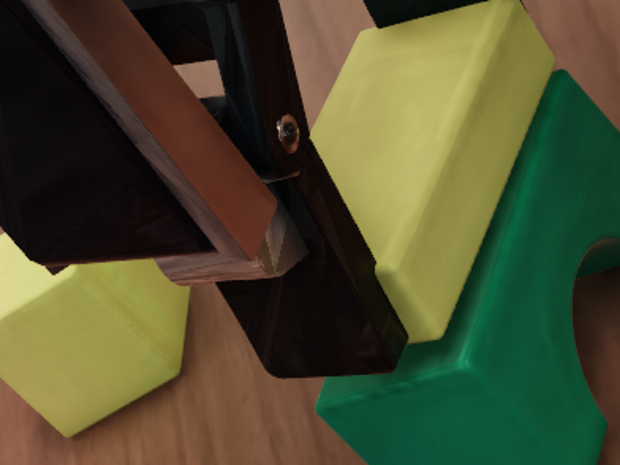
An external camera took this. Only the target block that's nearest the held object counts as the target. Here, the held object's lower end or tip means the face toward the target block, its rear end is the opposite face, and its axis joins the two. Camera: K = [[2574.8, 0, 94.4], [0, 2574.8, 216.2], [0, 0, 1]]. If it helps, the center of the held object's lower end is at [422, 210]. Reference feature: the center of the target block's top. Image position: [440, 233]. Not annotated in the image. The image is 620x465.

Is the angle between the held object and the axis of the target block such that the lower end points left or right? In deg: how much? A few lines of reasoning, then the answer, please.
Lower end at [422, 210]
10 mm back along its center line: [389, 161]
If it were straight, that would be at [381, 166]
The difference has a component of 9.3 px right
At about 6.86 px/mm, that's 9.3 / 6.86 = 1.4 mm
Its rear end leans asin(1.4 / 10) = 8° that way, so its lower end points left
So: Left, 8°
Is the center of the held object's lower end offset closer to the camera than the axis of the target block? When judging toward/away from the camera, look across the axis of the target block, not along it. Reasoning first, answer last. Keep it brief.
Lower end at [422, 210], target block at [440, 233]
Gap along the axis ≈ 3.5 mm
Pushed straight on, it lands at [436, 226]
Its miss has a component of 7.7 px farther from the camera
Scale that way ≈ 3.28 px/mm
Offset = 7.7 / 3.28 = 2.3 mm
So: No
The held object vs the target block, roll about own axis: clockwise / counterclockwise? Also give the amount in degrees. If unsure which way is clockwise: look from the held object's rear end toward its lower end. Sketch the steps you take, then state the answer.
Across its lower end, its midline runs from [343, 226] to [506, 194]
Matched to the target block, that would run from [342, 228] to [506, 192]
So it's rolled about 1° clockwise
So: Clockwise, 1°
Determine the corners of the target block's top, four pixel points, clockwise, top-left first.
[416, 119], [566, 62], [468, 365], [308, 412]
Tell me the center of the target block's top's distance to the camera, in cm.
38.4 cm
